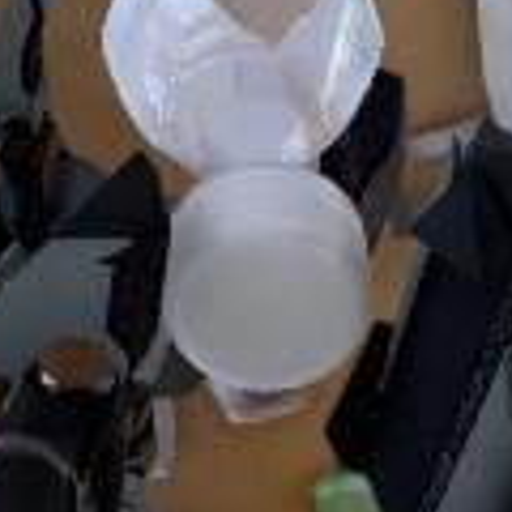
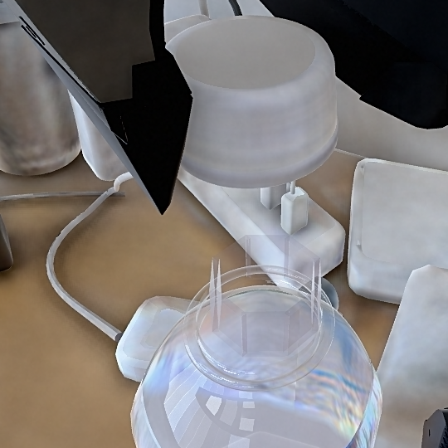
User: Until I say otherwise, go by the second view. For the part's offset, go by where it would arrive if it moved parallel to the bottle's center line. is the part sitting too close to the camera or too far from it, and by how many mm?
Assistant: too far from the camera, 2 mm
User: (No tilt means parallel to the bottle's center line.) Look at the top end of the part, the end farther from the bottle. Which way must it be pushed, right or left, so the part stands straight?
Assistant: Right
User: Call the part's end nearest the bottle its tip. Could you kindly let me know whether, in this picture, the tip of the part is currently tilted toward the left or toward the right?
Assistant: The tip is tilted toward the right.
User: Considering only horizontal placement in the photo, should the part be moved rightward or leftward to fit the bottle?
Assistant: It should be moved rightward.
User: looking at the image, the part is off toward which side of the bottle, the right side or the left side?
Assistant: the left side
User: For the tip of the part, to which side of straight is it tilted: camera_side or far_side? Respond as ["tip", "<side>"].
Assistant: ["tip", "camera_side"]
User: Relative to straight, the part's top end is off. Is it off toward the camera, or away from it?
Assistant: away
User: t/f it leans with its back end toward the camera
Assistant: false
